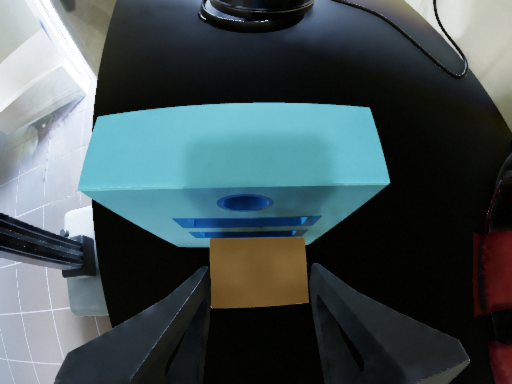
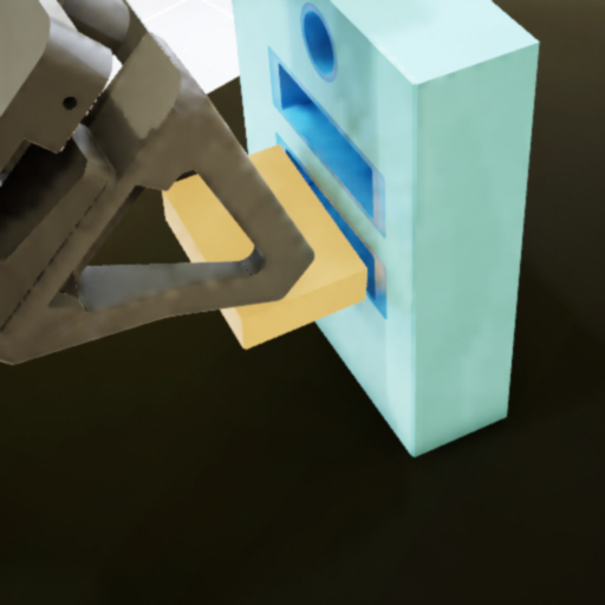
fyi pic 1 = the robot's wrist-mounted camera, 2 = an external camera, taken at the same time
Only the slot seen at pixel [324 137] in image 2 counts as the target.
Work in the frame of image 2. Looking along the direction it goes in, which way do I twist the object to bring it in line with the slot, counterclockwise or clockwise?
Twist it 8° counterclockwise.
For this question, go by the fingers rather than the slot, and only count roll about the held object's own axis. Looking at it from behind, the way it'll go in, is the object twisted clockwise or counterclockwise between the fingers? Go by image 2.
clockwise
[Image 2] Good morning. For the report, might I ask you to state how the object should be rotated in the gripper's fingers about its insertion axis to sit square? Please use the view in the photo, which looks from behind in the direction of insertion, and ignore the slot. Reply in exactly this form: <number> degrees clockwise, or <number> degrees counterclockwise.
9 degrees counterclockwise
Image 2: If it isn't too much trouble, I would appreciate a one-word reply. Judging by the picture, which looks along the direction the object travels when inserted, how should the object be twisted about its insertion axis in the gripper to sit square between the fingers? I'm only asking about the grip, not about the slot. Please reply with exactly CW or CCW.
CCW
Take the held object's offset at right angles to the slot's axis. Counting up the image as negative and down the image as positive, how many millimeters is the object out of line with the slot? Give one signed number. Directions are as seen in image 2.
+19.1 mm
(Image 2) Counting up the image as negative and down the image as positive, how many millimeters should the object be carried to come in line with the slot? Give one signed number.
-19.1 mm
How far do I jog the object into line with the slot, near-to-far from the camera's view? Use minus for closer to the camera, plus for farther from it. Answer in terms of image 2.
-11.3 mm
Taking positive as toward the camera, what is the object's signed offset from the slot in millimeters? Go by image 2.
-11.3 mm
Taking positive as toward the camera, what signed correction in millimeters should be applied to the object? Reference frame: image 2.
+11.3 mm
